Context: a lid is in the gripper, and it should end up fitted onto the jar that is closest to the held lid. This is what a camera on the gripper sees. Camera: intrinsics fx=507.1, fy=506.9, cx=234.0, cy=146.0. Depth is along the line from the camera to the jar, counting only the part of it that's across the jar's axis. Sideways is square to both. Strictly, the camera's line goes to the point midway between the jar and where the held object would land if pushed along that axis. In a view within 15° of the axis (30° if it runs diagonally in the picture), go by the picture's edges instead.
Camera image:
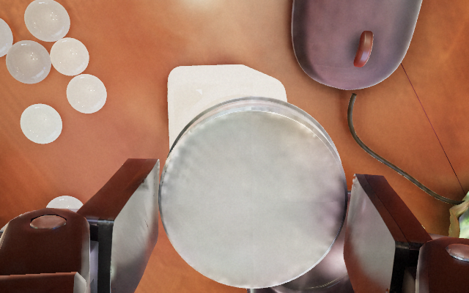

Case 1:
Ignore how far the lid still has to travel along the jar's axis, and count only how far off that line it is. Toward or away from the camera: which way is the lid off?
Toward the camera

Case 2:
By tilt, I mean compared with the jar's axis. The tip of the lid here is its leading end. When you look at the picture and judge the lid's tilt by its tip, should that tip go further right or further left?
The tip should go further left.

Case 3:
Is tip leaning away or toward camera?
away

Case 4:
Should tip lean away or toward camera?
toward

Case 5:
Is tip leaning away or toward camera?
away

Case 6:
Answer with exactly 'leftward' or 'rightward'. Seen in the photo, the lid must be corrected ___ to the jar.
rightward
